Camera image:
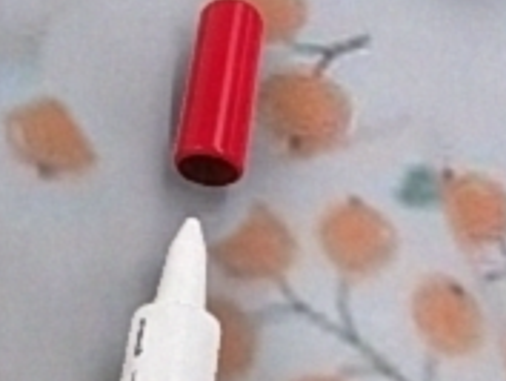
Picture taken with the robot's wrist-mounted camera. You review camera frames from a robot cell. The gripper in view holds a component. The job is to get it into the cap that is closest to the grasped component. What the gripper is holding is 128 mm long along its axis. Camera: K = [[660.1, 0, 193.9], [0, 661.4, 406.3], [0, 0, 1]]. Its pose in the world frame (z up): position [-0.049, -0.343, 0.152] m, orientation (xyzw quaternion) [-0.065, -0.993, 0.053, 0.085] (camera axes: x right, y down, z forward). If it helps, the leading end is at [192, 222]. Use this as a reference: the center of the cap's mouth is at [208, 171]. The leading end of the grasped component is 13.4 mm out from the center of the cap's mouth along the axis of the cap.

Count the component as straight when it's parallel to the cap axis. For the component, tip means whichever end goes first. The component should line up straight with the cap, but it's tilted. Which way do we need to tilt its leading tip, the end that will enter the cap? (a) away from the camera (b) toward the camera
b

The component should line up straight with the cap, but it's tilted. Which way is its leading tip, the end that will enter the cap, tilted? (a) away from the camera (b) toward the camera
a

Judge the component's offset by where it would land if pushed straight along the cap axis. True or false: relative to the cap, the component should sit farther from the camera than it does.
True

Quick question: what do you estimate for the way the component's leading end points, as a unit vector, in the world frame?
[-0.30, -0.92, -0.27]

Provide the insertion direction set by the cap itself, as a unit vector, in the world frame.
[-0.29, -0.96, 0.00]

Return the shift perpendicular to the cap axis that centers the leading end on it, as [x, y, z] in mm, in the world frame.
[-1.8, 0.5, -2.2]

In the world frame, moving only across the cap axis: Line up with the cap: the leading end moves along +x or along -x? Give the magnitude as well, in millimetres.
-x, 2 mm
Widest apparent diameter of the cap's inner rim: 61 px
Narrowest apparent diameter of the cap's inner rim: 30 px
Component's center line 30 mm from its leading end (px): [174, 342]
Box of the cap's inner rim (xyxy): [177, 154, 238, 186]
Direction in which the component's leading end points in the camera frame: [0.12, -0.91, 0.40]
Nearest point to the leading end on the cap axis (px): [199, 227]
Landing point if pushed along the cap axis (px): [201, 164]
